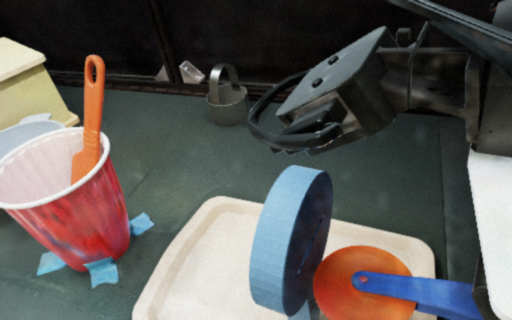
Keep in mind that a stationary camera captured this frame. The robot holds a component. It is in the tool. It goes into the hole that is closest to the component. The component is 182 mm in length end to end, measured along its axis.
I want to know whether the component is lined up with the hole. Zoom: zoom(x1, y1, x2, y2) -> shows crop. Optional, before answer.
zoom(190, 30, 480, 320)
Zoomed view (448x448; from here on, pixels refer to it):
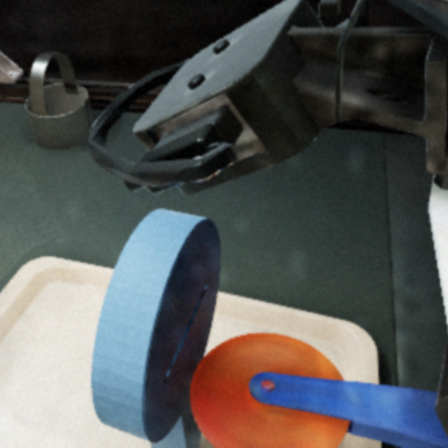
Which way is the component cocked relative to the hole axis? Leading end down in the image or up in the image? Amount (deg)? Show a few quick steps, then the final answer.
Leading end at (194, 373)
50 mm back along its center line: (321, 412)
If it were straight, that would be at (321, 414)
The difference has a component of 1.9 px up in the image
At about 2.76 px/mm, that's 1.9 / 2.76 = 0.7 mm
Its back end leans asin(0.7 / 50) = 1° that way, so its leading end points down in the image
Final answer: down, 1°
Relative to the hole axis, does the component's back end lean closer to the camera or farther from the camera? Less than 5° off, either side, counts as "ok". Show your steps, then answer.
If it were straight, the component would be seen about 78° from end-on
It's seen about 76° from end-on
Its back end leans 78 - 76 = 2° closer to the camera, so its leading end points farther from the camera
Final answer: ok
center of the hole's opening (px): (187, 328)
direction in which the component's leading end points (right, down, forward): [-0.88, -0.16, 0.44]
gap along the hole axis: 2.1 mm
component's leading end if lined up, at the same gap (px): (192, 330)
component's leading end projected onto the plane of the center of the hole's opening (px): (189, 372)
